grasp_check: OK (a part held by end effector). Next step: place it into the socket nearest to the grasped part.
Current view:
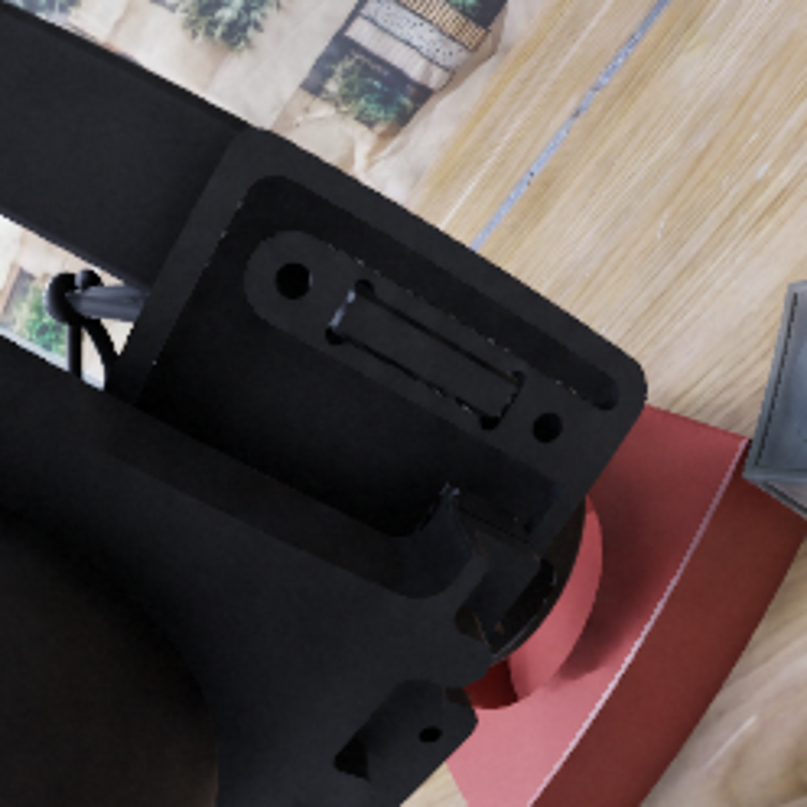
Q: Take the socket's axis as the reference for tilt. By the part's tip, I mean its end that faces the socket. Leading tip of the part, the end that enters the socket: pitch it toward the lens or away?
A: Toward the lens
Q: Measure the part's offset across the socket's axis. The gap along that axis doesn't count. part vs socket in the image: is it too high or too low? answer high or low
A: high
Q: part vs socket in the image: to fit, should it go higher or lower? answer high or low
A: low
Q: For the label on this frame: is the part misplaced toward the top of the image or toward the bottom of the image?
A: Top
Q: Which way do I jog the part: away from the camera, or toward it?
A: away
